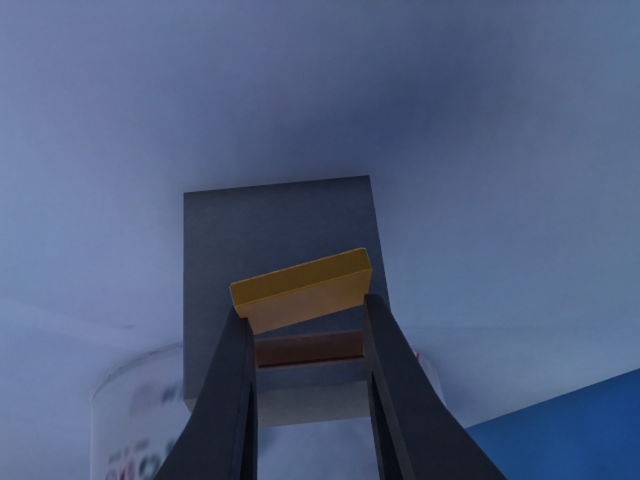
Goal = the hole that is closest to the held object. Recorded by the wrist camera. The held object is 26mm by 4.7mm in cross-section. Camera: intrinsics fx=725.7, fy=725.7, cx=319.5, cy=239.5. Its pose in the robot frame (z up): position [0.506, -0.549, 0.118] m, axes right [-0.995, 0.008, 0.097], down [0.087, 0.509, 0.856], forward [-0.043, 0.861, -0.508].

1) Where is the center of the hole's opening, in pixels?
(309, 349)
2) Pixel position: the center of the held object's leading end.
(305, 309)
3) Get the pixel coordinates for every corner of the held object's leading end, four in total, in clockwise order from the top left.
(244, 315), (360, 283), (366, 303), (249, 336)
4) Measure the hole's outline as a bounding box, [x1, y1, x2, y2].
[251, 330, 369, 369]
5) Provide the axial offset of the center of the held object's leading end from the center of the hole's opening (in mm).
24
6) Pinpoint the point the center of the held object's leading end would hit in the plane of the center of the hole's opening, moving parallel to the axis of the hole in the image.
(310, 351)
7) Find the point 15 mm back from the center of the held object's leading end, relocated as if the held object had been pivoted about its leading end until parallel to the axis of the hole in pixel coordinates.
(302, 277)
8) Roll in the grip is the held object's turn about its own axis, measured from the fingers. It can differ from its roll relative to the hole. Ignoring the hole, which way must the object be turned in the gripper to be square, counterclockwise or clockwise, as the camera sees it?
It must be turned clockwise in the gripper.
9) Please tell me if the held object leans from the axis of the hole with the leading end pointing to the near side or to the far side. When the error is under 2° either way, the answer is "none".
far side
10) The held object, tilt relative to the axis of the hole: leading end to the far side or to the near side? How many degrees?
12° to the far side
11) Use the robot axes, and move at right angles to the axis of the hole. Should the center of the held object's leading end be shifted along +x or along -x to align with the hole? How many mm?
0 mm
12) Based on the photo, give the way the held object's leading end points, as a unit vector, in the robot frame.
[-0.03, 0.98, -0.20]
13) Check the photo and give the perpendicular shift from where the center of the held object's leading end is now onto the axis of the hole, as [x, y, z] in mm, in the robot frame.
[0.0, 0.0, -0.4]
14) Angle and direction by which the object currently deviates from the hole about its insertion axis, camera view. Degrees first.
10° counterclockwise
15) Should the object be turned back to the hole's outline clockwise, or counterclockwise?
clockwise
